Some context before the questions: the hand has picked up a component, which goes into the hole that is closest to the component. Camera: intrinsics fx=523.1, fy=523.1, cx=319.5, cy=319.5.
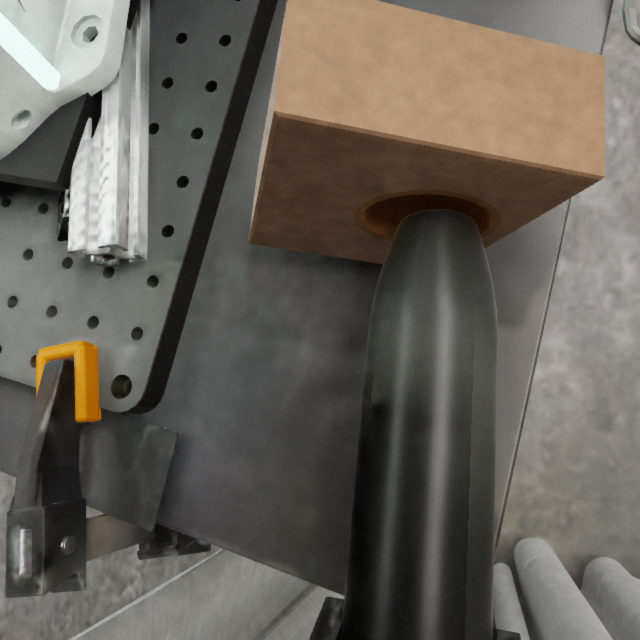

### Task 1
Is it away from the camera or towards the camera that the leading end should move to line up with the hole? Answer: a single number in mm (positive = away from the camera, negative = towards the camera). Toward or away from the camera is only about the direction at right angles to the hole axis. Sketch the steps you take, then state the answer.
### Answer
Leading end at [437, 224], hole at [425, 221]
Gap along the axis ≈ 1.1 mm
Pushed straight in, it lands at [437, 221]
Its miss has a component of 0.7 px towards the camera
Scale that way ≈ 1.16 px/mm
Offset = 0.7 / 1.16 = 0.6 mm
Answer: 0.6
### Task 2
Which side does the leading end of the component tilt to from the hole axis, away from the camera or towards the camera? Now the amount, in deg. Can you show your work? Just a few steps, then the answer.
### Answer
If it were straight, the component would be seen about 68° from end-on
It's seen about 64° from end-on
Its rear end leans 68 - 64 = 4° towards the camera, so its leading end points away from the camera
Answer: 4° away
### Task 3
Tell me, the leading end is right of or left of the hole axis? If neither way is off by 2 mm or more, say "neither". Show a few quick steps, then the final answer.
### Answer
Leading end at [437, 224], hole at [425, 221]
Gap along the axis ≈ 1.1 mm
Pushed straight in, it lands at [437, 221]
Its miss has a component of 12.1 px right
Scale that way ≈ 3.12 px/mm
Offset = 12.1 / 3.12 = 3.9 mm
Answer: right
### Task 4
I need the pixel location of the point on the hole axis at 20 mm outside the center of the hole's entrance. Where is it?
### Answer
[421, 280]
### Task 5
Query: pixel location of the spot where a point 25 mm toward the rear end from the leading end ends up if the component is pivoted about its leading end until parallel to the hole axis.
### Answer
[433, 299]
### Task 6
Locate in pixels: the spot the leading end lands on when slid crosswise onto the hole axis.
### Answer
[425, 224]
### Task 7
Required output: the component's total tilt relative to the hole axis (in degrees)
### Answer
4
